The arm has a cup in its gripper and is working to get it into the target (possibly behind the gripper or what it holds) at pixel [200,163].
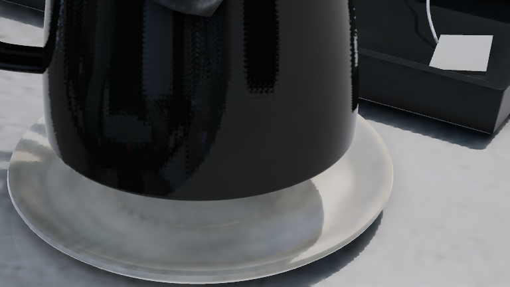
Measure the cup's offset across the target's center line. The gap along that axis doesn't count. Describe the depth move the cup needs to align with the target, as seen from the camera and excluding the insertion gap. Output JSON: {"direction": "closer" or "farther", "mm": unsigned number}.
{"direction": "farther", "mm": 16}
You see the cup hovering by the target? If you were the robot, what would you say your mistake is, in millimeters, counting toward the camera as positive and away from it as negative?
+16 mm
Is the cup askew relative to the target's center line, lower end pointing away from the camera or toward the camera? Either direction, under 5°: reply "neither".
neither
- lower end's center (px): [201, 126]
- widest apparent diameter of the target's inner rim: 360 px
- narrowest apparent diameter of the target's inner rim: 191 px
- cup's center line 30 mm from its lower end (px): [200, 30]
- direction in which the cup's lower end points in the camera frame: [-0.01, 0.88, 0.47]
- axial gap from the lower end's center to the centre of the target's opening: 22 mm
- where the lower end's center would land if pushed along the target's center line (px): [202, 191]
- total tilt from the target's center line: 3°
